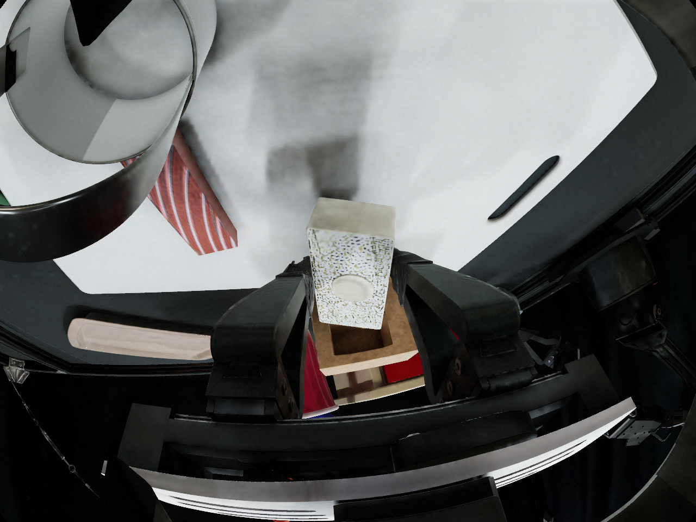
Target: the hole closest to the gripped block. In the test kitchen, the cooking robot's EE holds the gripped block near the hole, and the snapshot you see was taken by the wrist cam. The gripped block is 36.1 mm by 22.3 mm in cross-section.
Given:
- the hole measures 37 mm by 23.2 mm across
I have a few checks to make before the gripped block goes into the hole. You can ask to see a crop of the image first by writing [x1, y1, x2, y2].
[230, 150, 480, 400]
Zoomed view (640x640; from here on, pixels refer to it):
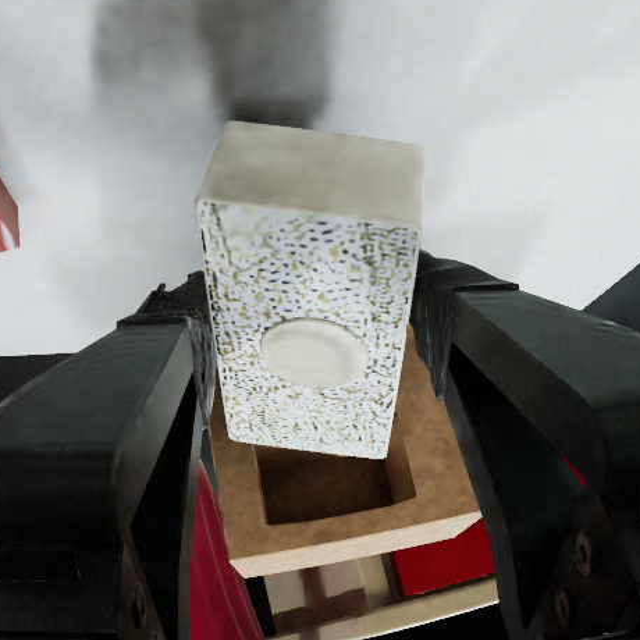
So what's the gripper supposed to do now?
Swing the gripped block's rear end 15.8 degrees toward the bottom of the picture, pivoting on its leading end. Turn it 19.0 degrees counterclockwise, as seen from its rear end. Shift the gripped block 5.0 mm right and 11.2 mm toward the bottom of the picture. Then slide it straight in.
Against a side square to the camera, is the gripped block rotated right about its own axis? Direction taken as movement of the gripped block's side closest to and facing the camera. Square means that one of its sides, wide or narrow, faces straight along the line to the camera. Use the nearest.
no
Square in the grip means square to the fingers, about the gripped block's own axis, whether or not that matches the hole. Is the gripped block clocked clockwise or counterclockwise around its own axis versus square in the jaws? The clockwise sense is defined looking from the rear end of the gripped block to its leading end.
clockwise
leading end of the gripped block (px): (313, 412)
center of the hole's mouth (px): (333, 469)
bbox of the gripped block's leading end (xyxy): [228, 366, 393, 460]
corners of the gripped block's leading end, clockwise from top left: (246, 366), (393, 383), (385, 460), (228, 441)
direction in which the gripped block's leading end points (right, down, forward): [0.01, 0.68, 0.73]
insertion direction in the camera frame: [0.00, 0.45, 0.89]
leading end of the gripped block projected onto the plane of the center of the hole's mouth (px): (312, 425)
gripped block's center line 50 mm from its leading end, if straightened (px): (316, 326)
